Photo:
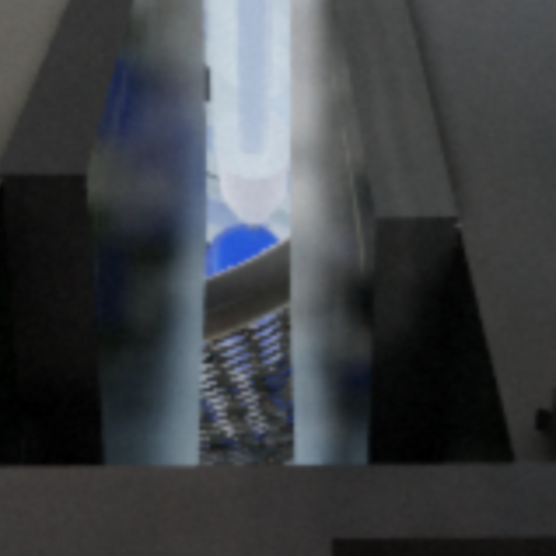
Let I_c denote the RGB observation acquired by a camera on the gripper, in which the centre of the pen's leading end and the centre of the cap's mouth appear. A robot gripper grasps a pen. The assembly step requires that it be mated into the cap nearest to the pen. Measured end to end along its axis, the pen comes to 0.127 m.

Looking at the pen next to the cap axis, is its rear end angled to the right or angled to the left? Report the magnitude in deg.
0°
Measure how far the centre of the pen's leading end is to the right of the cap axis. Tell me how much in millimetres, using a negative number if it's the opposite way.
+1
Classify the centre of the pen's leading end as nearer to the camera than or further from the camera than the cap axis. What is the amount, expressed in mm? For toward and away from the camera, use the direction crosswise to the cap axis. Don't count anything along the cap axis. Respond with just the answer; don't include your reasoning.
3 mm nearer
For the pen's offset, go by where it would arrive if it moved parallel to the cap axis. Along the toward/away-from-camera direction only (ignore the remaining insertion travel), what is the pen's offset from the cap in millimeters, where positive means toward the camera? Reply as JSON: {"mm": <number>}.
{"mm": 3}
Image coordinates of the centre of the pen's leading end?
[253, 229]
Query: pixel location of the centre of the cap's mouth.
[245, 261]
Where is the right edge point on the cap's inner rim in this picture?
[279, 260]
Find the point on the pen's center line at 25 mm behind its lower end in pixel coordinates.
[254, 140]
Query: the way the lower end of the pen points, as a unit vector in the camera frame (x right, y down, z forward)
[-0.09, 0.38, 0.92]
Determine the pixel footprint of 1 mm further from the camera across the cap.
8.3
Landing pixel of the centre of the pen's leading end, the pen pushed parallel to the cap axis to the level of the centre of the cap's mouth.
[254, 285]
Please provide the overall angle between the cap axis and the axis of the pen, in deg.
0
